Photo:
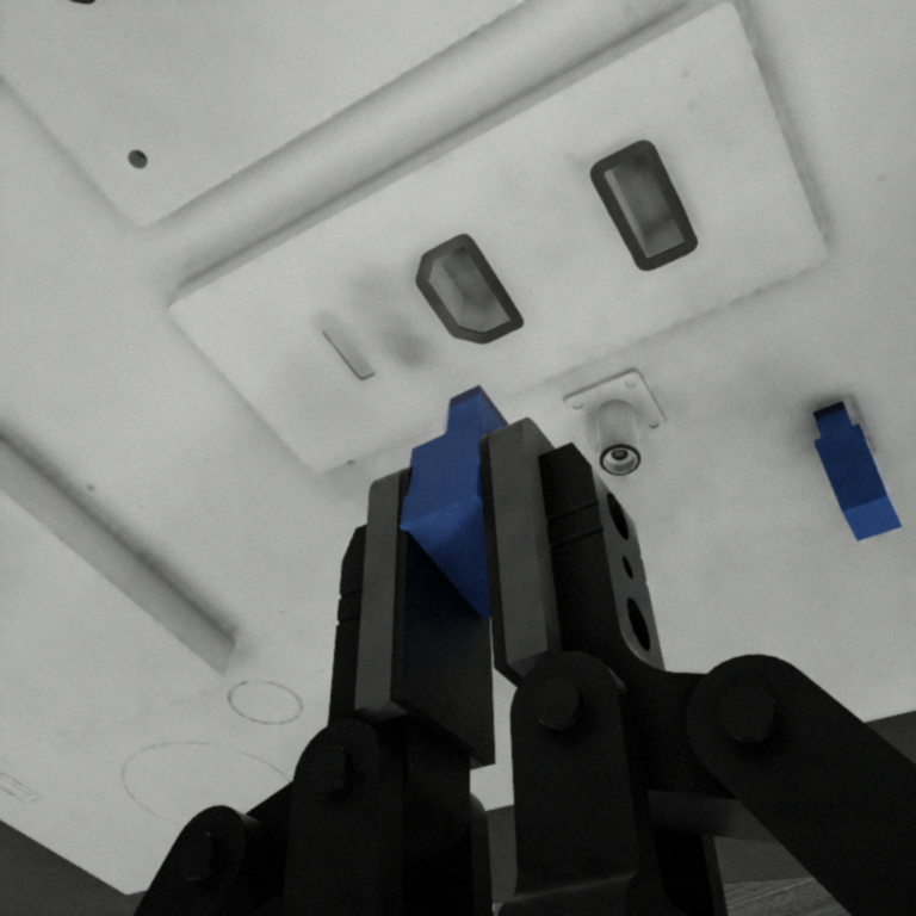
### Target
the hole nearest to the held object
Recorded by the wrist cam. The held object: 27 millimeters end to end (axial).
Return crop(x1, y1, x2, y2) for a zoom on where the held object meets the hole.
crop(220, 130, 740, 650)
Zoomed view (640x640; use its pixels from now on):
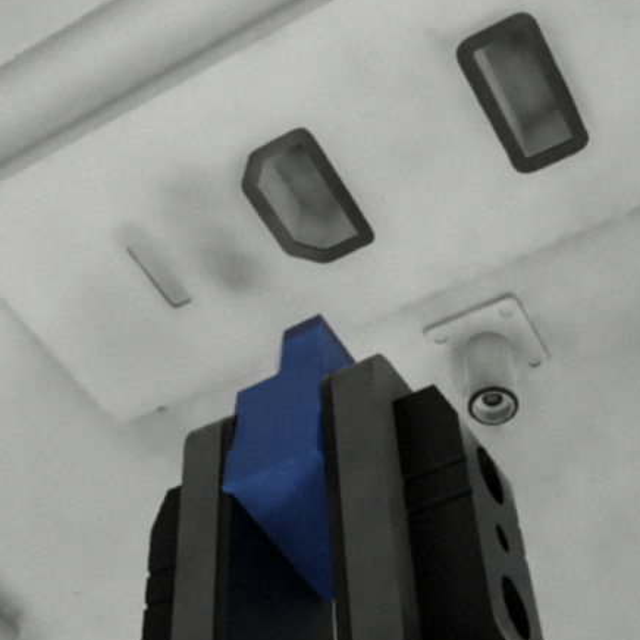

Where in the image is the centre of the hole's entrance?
(303, 203)

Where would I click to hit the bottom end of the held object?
(330, 375)

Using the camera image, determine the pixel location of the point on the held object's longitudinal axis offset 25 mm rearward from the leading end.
(321, 518)

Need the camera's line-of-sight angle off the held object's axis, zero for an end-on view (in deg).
39 degrees

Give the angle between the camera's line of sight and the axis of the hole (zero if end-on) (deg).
32 degrees

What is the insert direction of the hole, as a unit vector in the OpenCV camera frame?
[0.07, -0.66, 0.75]

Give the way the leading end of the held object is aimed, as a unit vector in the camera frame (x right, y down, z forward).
[0.06, -0.65, 0.76]

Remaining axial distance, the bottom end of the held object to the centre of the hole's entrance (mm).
42.9 mm

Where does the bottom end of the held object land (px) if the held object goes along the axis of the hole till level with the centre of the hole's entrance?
(342, 196)

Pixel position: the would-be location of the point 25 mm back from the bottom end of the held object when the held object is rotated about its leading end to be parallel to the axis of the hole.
(321, 520)

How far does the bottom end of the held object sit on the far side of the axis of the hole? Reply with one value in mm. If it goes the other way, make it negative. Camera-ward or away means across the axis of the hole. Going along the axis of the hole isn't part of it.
-1.8

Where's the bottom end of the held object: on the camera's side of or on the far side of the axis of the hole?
Camera's side

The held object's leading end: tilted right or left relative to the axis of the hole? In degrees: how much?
0 degrees

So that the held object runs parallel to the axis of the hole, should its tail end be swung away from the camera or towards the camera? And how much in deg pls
Away, 1 degree
